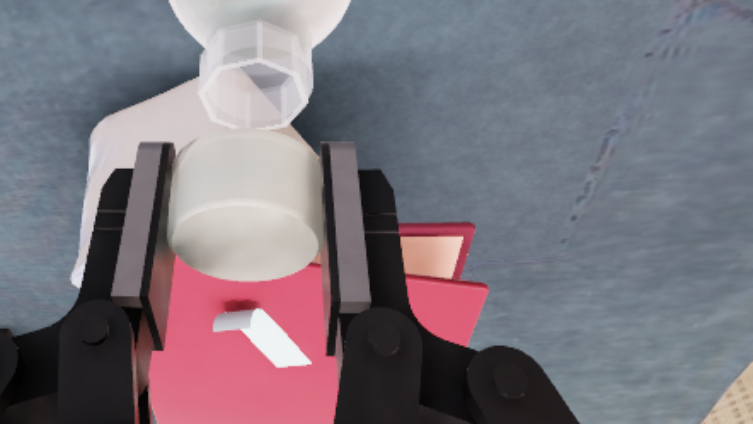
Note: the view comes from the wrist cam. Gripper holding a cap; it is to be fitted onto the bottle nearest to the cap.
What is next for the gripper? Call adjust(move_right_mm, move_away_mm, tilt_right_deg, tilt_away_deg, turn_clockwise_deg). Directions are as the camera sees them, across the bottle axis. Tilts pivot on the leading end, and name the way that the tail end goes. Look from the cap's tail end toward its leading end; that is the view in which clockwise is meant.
adjust(1.4, 3.3, 1, -2, 0)
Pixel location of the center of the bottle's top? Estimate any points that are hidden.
[253, 98]
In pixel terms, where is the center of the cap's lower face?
[246, 175]
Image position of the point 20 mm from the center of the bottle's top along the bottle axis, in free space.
[252, 164]
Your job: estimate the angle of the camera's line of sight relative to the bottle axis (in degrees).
46
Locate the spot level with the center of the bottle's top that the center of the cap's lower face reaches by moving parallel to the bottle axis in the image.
[247, 88]
